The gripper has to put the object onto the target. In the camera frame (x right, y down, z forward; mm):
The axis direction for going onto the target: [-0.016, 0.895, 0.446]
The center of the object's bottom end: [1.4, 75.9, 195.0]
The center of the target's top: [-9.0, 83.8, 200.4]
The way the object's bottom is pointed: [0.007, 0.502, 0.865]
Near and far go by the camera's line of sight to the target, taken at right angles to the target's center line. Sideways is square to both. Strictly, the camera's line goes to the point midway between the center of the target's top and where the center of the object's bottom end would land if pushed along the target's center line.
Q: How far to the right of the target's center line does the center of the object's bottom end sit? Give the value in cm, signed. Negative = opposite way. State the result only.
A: +1.03

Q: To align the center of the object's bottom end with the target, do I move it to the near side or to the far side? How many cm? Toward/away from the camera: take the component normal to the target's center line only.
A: Far side, 0.14 cm

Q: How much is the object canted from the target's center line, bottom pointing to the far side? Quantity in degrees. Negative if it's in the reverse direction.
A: +33

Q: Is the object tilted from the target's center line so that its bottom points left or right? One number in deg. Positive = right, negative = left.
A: +1
